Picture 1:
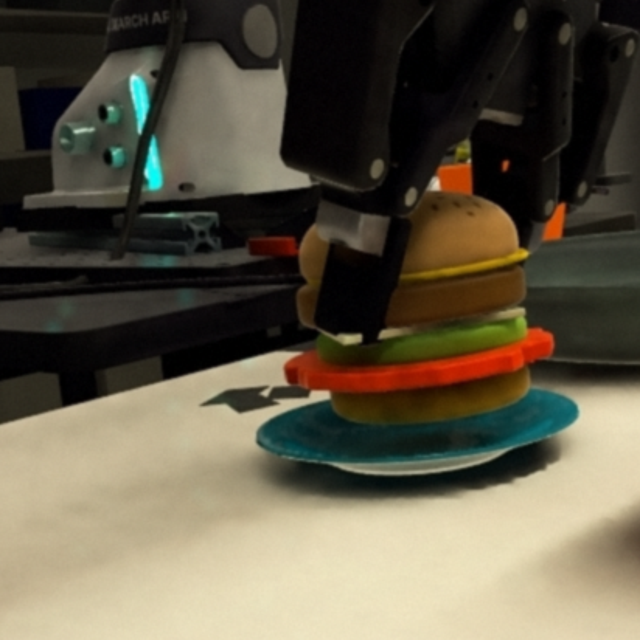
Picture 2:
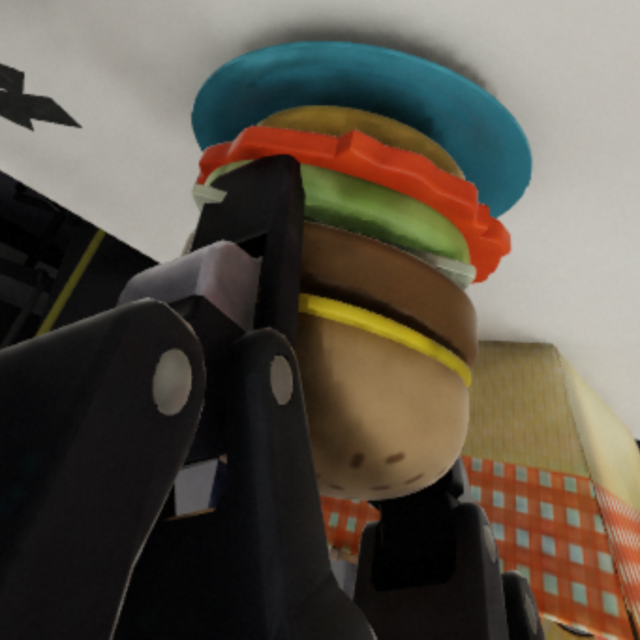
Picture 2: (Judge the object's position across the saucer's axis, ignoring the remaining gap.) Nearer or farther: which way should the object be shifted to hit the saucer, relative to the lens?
Farther

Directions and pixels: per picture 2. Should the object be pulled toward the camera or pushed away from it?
pushed

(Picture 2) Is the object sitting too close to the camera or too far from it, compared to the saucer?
Too close

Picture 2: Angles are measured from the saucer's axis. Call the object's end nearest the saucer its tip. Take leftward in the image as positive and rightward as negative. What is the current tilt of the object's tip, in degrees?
-2°
